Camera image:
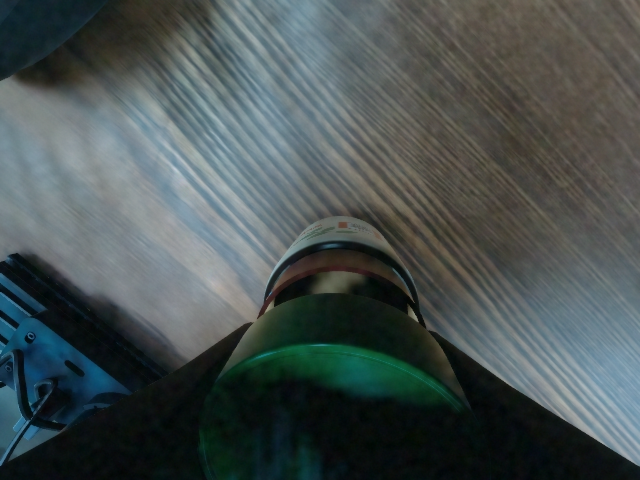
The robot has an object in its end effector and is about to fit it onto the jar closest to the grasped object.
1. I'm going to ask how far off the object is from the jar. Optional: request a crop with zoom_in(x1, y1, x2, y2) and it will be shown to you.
zoom_in(190, 110, 560, 480)
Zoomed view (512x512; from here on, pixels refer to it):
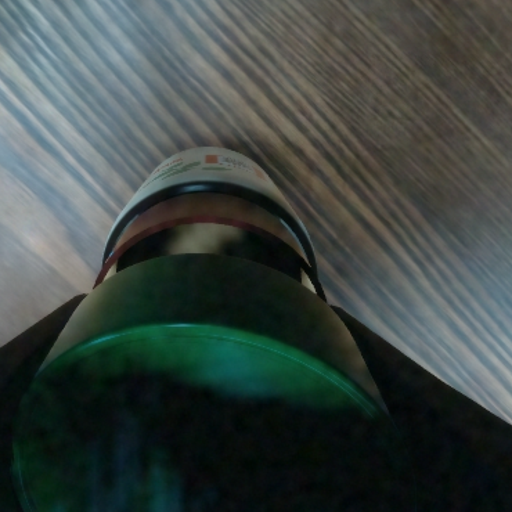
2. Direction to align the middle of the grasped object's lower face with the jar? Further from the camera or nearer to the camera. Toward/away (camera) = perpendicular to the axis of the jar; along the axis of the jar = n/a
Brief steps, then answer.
Leading end at x=204, y=391, jar at x=205, y=328
Gap along the axis ≈ 11.1 mm
Pushed straight on, it lands at x=205, y=354
Its miss has a component of 25.4 px further from the camera
Scale that way ≈ 3.42 px/mm
Offset = 25.4 / 3.42 = 7.4 mm
So: nearer
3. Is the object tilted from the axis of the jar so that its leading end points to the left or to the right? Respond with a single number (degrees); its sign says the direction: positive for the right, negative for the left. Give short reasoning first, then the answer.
Leading end at x=204, y=391
20 mm back along its center line: x=198, y=494
If it were straight, that would be at x=201, y=494
The difference has a component of 3.3 px to the left
At about 6.13 px/mm, that's 3.3 / 6.13 = 0.5 mm
Its rear end leans asin(0.5 / 20) = 1° that way, so its leading end points to the right
So: 1
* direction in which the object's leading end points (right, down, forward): [0.12, -0.26, 0.96]
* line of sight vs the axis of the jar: 38 degrees
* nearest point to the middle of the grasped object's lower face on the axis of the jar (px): x=204, y=363
